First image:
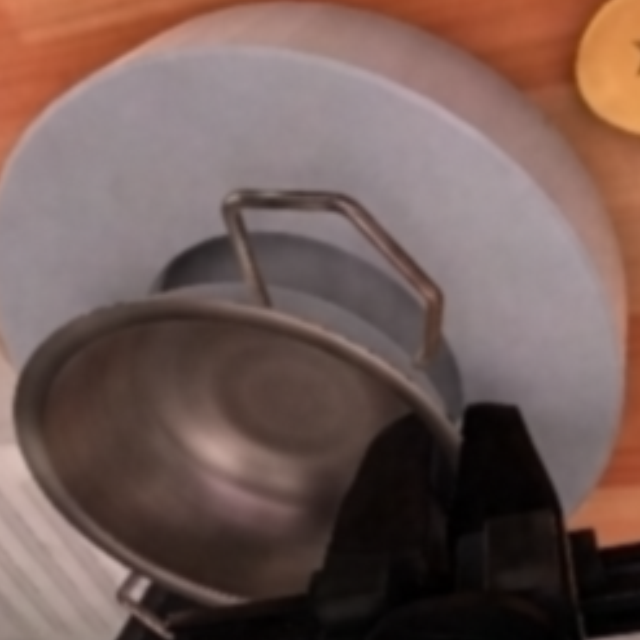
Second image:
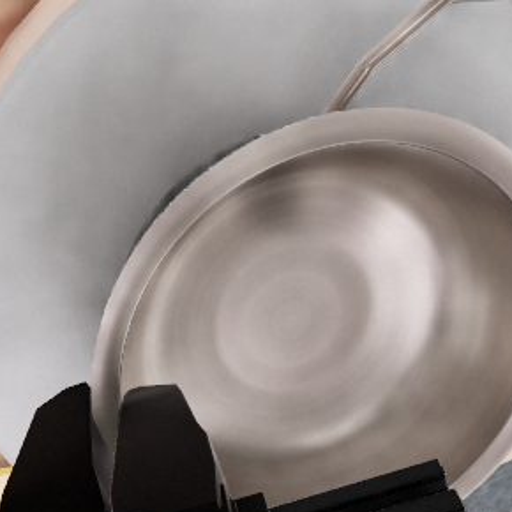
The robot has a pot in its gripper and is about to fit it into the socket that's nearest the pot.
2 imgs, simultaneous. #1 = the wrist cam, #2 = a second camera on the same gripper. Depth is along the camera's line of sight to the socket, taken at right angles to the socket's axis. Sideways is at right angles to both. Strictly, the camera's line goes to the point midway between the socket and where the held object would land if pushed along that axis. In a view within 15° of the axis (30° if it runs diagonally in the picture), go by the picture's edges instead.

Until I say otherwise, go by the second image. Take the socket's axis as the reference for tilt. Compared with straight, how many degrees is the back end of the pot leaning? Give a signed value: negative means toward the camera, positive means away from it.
-5°
